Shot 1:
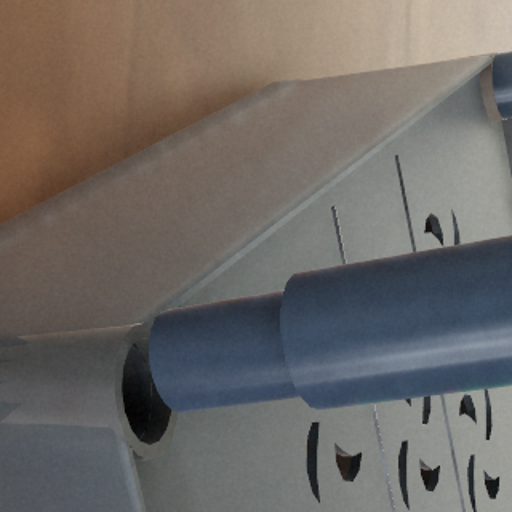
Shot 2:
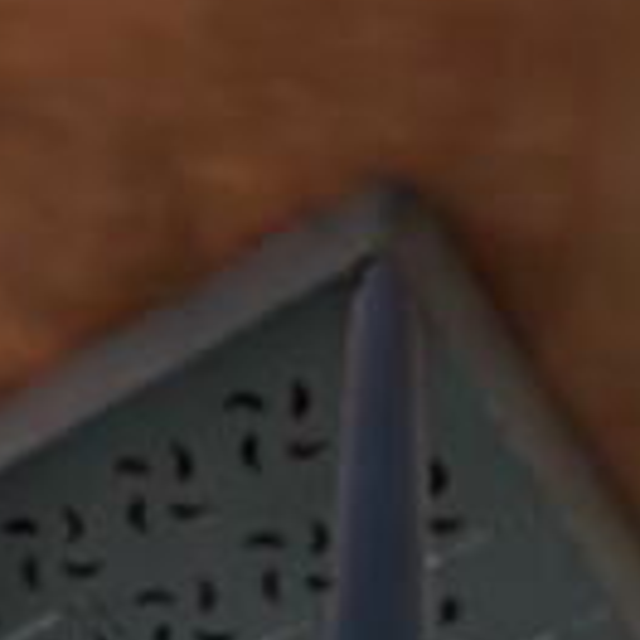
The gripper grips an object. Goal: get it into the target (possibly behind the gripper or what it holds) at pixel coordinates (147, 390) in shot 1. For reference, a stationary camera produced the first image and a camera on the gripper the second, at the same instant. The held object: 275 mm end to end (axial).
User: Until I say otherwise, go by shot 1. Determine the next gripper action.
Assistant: Swing the object's rear end 3.8° toward the bottom of the picture, pivoting on its leading end. Shift the object 0.0034 m toward the bottom of the picture and 0.0008 m to the far side. Then push it straight in.
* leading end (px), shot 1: (175, 360)
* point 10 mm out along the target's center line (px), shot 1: (221, 386)
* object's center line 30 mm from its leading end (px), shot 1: (408, 325)
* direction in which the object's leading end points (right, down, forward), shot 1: [-0.86, 0.18, 0.48]
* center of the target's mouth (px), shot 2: (375, 280)
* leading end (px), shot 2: (386, 281)
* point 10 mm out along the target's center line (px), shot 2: (373, 294)
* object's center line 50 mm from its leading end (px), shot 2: (385, 351)
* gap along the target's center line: 0.0045 m
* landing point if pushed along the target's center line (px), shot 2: (387, 274)
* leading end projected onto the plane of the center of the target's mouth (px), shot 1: (142, 363)
